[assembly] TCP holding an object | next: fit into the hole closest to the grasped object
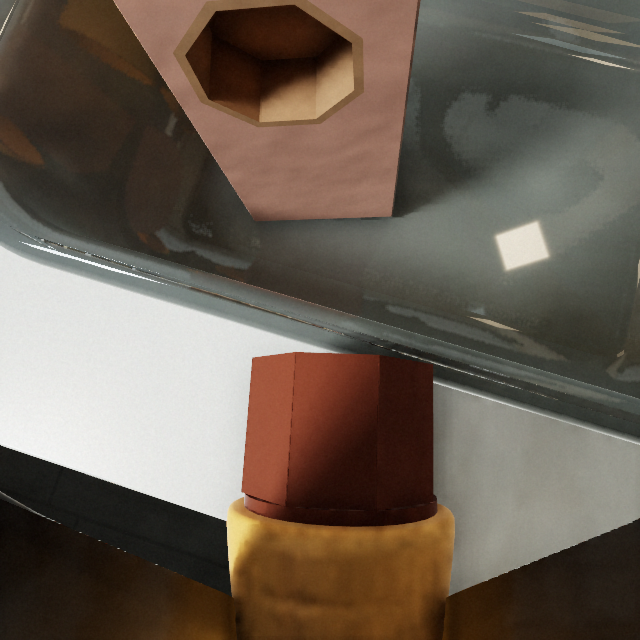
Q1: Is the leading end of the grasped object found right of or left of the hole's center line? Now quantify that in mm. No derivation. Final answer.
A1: right, 13 mm
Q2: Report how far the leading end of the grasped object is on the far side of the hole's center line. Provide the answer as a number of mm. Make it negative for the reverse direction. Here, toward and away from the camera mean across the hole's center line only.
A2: -1
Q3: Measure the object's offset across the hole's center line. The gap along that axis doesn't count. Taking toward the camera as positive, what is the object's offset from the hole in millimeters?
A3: 1 mm
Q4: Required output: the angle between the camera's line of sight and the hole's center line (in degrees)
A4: 52 deg
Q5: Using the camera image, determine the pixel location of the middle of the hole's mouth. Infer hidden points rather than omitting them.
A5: x=273, y=73
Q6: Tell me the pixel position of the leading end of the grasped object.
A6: x=342, y=362
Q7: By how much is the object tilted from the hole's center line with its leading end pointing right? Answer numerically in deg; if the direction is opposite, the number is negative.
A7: 1
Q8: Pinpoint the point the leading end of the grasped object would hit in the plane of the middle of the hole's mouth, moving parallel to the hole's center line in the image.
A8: x=342, y=71
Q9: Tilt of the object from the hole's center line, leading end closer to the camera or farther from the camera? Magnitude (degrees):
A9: farther, 2 deg
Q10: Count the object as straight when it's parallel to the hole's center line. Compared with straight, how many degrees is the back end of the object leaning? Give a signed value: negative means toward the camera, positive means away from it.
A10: -2°
